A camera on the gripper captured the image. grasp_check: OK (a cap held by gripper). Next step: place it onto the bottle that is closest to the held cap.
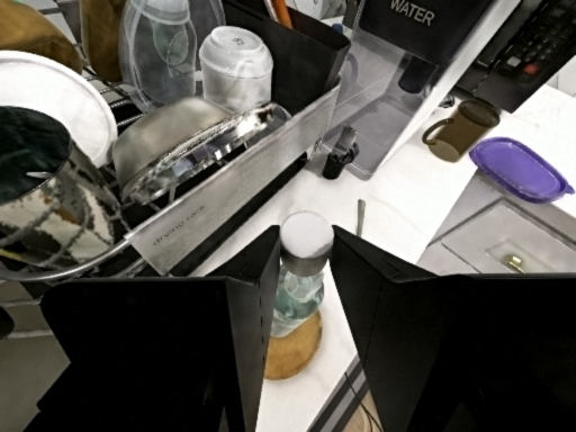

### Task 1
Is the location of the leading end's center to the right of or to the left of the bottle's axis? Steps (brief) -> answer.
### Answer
Leading end at [303, 253], bottle at [308, 274]
Gap along the axis ≈ 16.7 mm
Pushed straight on, it lands at [297, 265]
Its miss has a component of 11.0 px to the left
Scale that way ≈ 1.81 px/mm
Offset = 11.0 / 1.81 = 6.1 mm
Answer: left
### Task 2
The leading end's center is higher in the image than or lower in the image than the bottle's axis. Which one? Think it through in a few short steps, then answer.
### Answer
Leading end at [303, 253], bottle at [308, 274]
Gap along the axis ≈ 16.7 mm
Pushed straight on, it lands at [297, 265]
Its miss has a component of 7.6 px toward the top of the picture
Scale that way ≈ 1.79 px/mm
Offset = 7.6 / 1.79 = 4.2 mm
Answer: higher
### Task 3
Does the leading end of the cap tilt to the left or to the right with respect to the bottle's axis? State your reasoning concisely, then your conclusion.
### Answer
Leading end at [303, 253]
20 mm back along its center line: [306, 233]
If it were straight, that would be at [314, 234]
The difference has a component of 7.8 px to the left
At about 2.38 px/mm, that's 7.8 / 2.38 = 3.3 mm
Its upper end leans asin(3.3 / 20) = 9° that way, so its leading end points to the right
Answer: right
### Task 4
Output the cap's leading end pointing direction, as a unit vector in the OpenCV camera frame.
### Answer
[0.00, 0.54, 0.84]
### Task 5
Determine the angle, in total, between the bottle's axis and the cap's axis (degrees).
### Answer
9 deg
